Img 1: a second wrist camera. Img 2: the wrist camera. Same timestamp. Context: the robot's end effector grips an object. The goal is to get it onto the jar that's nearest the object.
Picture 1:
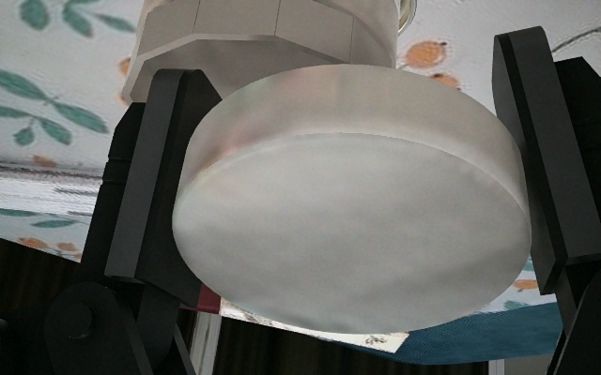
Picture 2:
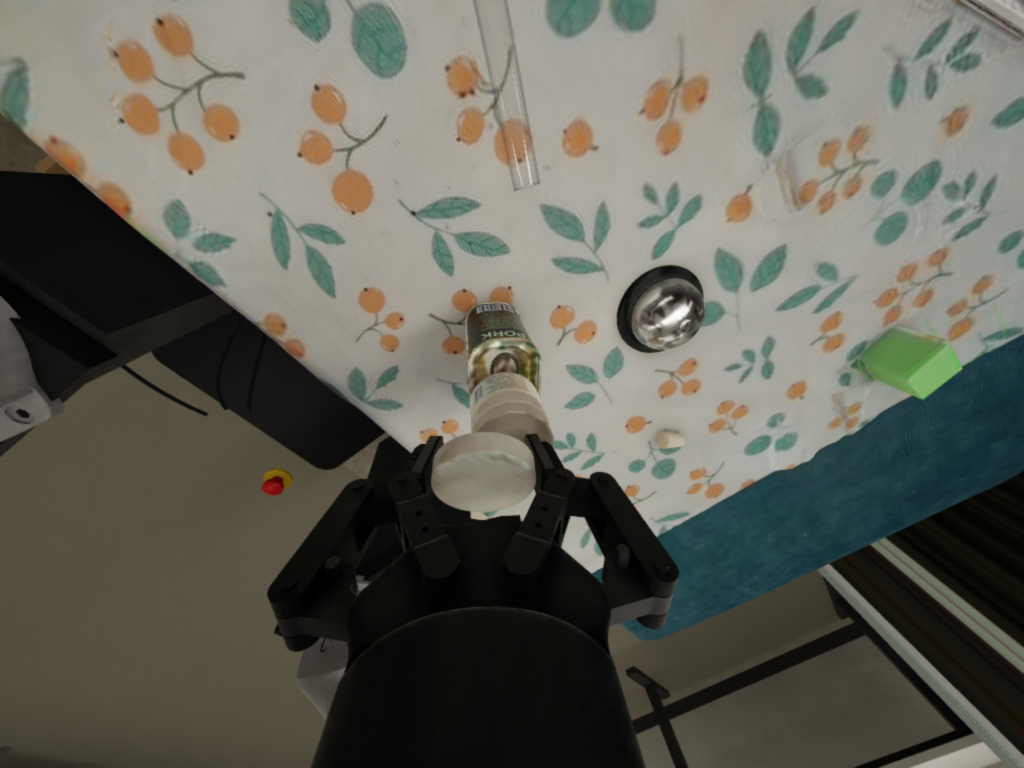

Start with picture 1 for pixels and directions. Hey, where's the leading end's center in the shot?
[350, 189]
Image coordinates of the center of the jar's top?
[257, 118]
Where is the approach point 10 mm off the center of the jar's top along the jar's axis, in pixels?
[249, 166]
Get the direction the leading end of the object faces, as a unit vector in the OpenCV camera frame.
[0.09, -0.78, 0.62]
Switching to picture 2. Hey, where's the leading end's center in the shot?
[484, 465]
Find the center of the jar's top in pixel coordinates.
[513, 444]
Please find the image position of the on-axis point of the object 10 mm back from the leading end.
[484, 480]
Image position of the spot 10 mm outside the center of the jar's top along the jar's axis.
[516, 455]
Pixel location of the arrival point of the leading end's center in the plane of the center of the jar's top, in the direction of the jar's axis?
[482, 447]
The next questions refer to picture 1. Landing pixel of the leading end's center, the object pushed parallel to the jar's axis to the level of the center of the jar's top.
[357, 113]
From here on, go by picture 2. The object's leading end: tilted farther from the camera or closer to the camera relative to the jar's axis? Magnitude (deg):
11° closer
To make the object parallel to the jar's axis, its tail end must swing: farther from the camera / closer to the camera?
Closer
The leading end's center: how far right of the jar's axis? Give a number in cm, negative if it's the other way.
-1.84
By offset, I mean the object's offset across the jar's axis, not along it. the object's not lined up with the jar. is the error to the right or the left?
to the left
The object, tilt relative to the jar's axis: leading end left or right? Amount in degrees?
5° right
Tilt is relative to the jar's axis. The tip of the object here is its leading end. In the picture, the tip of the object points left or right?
right
